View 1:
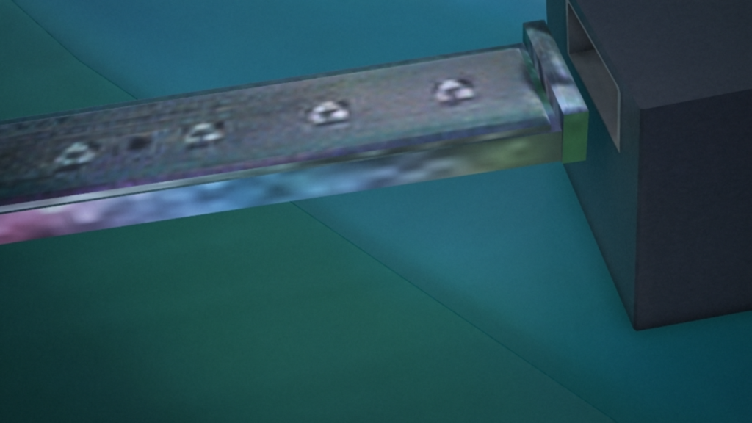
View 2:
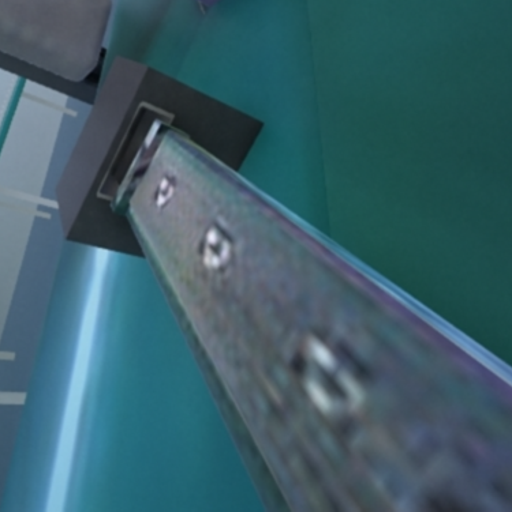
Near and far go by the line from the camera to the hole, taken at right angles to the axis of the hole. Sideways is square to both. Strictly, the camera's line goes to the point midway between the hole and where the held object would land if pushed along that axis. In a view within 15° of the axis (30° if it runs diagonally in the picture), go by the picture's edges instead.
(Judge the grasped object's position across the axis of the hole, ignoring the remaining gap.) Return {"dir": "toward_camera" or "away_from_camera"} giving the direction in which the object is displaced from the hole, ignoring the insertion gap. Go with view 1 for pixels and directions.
{"dir": "away_from_camera"}
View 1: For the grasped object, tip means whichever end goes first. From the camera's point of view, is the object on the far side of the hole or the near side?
The far side
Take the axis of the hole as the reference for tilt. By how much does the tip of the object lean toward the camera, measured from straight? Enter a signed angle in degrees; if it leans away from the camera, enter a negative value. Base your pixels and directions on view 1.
-2°
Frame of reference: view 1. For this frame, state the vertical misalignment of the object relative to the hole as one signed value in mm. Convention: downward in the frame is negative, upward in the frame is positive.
-2.4 mm
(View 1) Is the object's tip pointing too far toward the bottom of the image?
Yes
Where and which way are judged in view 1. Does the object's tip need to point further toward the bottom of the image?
No
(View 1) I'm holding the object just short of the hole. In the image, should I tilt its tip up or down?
Up
